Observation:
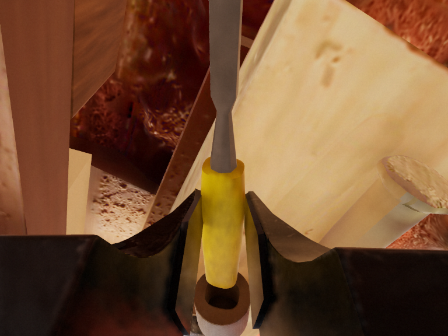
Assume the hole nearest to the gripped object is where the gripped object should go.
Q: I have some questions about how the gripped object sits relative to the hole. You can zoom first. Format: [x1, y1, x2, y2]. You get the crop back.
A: [150, 206, 280, 336]
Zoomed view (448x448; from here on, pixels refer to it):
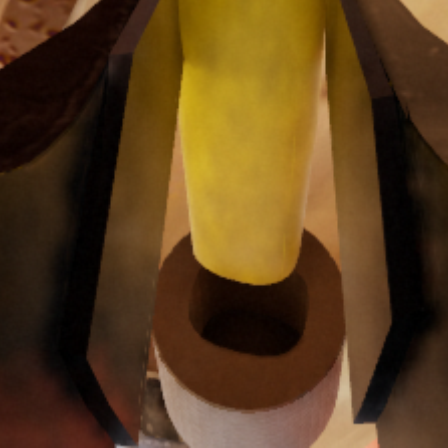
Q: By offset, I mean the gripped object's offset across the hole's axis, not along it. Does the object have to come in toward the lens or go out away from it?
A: in
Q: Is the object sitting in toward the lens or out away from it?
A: out
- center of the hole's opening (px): (249,302)
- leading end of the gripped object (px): (246,252)
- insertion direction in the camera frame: [0.01, 0.76, 0.65]
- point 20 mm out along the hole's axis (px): (248,258)
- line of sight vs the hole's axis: 24 degrees
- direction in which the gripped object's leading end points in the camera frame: [-0.01, 0.76, 0.65]
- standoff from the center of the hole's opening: 9.9 mm
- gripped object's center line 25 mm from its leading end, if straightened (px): (245,192)
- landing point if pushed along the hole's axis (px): (247,274)
